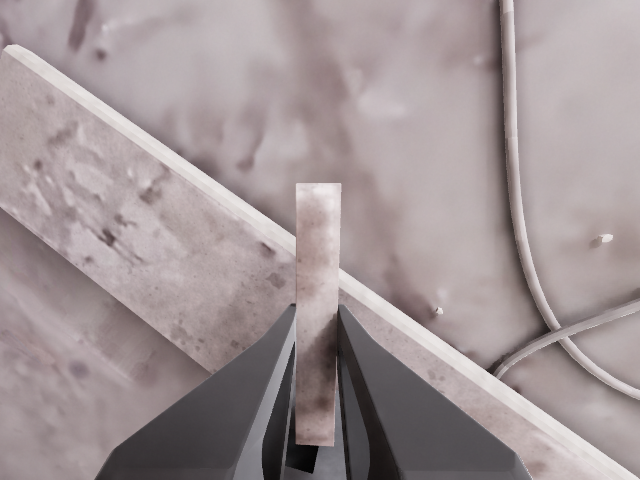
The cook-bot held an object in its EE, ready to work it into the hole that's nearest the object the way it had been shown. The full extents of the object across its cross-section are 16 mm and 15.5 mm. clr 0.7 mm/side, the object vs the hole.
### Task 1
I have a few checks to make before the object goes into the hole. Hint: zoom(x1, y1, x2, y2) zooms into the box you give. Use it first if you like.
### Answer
zoom(200, 260, 420, 480)
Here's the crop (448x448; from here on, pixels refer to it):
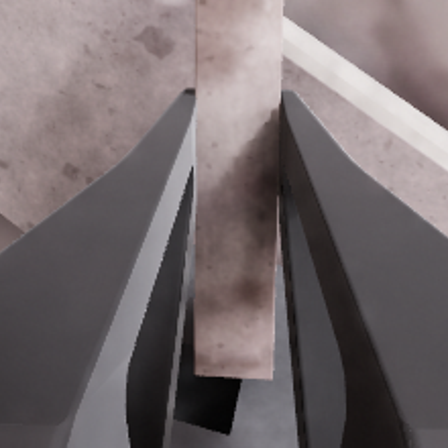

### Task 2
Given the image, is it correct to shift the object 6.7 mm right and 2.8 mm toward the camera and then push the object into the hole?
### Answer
Not yet. That move goes the wrong way. Swing the object's back end 6° right and 4° toward the camera, pivoting on its leading end. Roll it 9° clockwise, as seen from its back end. Shift the object 6.7 mm left and 2.8 mm toward the camera. Then slide it straight in.

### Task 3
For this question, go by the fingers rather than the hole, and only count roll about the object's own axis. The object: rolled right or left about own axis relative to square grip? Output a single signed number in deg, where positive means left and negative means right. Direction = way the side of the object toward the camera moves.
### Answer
2

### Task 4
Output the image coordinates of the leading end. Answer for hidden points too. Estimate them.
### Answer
[235, 347]

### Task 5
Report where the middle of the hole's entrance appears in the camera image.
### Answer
[199, 384]

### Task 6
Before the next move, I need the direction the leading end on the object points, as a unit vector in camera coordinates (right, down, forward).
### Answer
[-0.02, 0.99, 0.17]

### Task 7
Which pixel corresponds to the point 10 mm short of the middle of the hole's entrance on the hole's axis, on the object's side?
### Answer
[203, 347]

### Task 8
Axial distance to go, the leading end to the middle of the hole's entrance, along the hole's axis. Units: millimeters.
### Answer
8.1 mm

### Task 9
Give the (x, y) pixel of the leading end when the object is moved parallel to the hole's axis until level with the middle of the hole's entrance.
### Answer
[231, 376]

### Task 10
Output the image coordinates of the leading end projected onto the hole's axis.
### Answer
[202, 354]

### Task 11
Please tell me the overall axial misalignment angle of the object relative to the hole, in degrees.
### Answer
7
